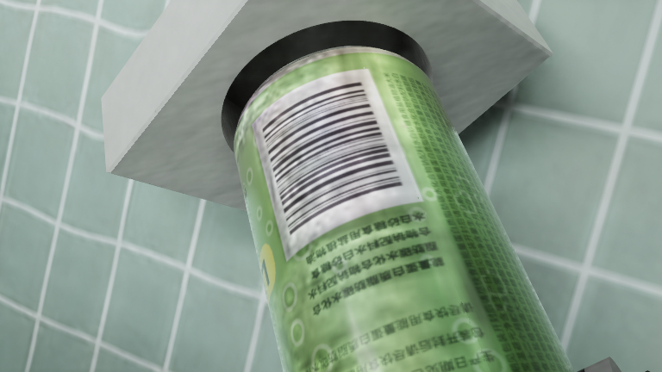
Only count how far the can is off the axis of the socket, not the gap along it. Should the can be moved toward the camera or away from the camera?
toward the camera
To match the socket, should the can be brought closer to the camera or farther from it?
Closer
